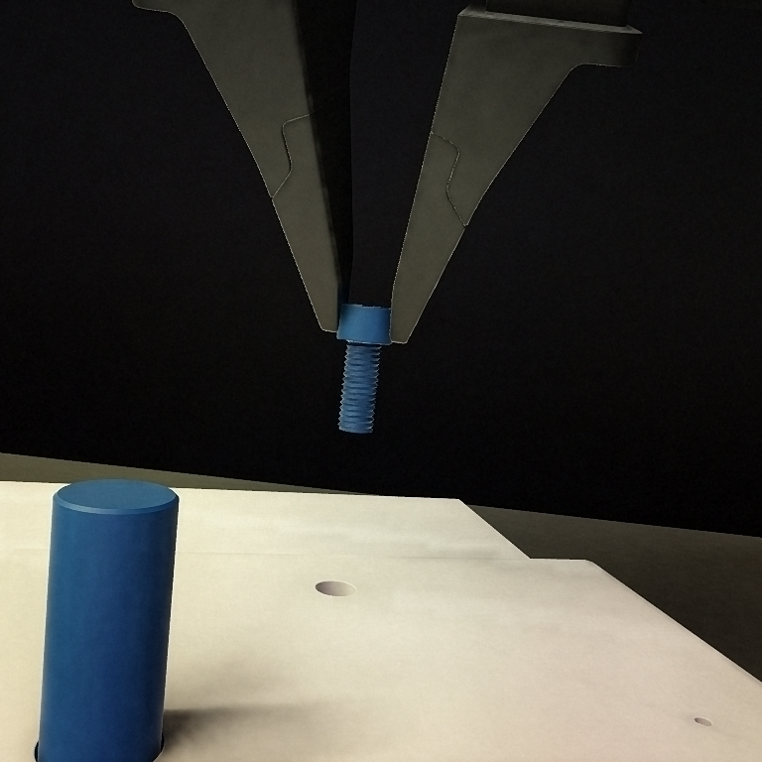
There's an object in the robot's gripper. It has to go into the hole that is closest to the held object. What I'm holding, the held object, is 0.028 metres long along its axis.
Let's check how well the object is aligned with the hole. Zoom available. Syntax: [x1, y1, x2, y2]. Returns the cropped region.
[150, 190, 610, 650]
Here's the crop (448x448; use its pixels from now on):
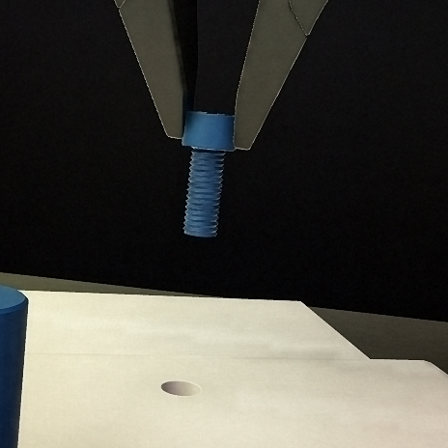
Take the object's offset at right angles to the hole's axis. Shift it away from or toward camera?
Toward
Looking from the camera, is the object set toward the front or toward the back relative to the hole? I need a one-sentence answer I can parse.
It is set toward the back.
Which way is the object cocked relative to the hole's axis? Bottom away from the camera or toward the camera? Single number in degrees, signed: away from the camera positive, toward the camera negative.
0
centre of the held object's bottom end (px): (199, 233)
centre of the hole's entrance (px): (181, 387)
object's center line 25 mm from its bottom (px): (211, 127)
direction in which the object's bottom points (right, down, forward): [-0.11, 0.99, 0.10]
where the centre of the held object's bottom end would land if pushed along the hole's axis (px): (185, 375)
